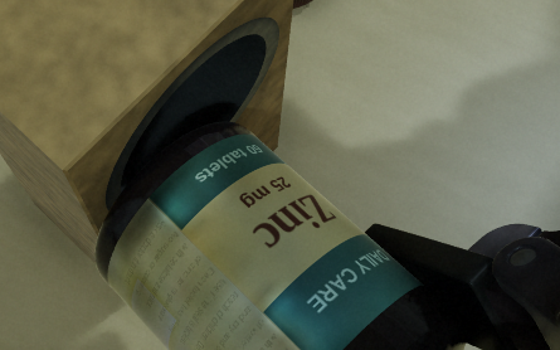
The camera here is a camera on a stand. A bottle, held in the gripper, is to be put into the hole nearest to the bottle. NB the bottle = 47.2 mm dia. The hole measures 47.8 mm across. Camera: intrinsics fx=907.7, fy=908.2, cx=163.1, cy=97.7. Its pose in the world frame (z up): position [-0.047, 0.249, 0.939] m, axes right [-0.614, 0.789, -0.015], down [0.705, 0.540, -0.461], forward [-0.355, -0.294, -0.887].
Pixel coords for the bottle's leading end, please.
(168, 195)
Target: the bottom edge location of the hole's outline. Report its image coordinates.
(126, 198)
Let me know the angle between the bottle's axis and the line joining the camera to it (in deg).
67°
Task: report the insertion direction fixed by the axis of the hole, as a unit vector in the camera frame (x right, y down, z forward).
[-0.72, -0.61, 0.33]
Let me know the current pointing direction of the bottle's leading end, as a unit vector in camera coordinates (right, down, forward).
[-0.66, -0.60, 0.46]
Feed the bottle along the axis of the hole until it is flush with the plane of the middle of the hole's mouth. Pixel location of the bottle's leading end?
(151, 180)
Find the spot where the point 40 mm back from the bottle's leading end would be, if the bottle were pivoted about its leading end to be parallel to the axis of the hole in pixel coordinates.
(301, 316)
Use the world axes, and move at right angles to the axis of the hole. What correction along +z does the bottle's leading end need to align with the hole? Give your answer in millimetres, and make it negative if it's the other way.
10
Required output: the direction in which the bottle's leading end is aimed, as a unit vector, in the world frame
[-0.18, -0.98, -0.12]
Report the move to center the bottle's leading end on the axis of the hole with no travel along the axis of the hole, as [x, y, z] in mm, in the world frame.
[-14.8, 1.7, 10.2]
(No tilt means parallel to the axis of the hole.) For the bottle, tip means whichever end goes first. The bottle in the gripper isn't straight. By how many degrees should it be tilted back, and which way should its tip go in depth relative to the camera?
8°, tip toward the camera
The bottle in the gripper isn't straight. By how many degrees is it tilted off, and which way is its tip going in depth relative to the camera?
8°, tip away from the camera
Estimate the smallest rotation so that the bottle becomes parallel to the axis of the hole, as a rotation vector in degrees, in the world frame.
[-7, 1, 4]
